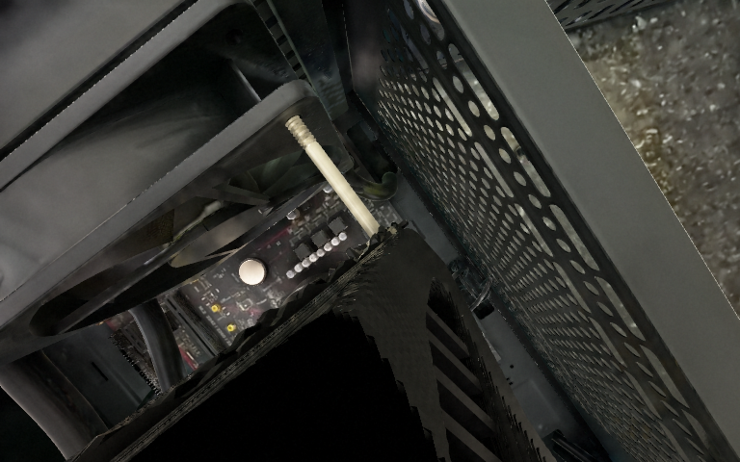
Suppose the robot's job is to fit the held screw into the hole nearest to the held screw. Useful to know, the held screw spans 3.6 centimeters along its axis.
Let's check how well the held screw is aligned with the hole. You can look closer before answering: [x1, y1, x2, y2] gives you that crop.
[240, 80, 390, 230]
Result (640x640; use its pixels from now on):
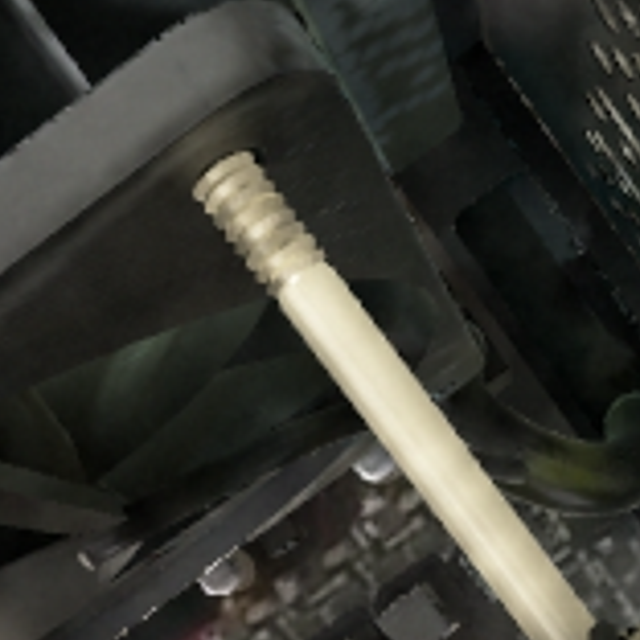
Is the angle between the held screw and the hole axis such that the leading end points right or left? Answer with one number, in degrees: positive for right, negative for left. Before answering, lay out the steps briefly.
Leading end at (217, 168)
20 mm back along its center line: (468, 504)
If it were straight, that would be at (464, 507)
The difference has a component of 5.0 px right
At about 20.16 px/mm, that's 5.0 / 20.16 = 0.2 mm
Its rear end leans asin(0.2 / 20) = 1° that way, so its leading end points left
Answer: -1
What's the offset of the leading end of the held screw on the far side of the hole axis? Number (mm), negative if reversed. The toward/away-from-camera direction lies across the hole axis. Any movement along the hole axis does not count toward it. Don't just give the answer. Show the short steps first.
Leading end at (217, 168), hole at (230, 175)
Gap along the axis ≈ 0.4 mm
Pushed straight in, it lands at (212, 161)
Its miss has a component of 22.6 px closer to the camera
Scale that way ≈ 7.75 px/mm
Offset = 22.6 / 7.75 = 2.9 mm
Answer: -2.9
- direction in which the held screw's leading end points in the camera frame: [-0.60, -0.80, -0.10]
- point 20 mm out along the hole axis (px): (466, 499)
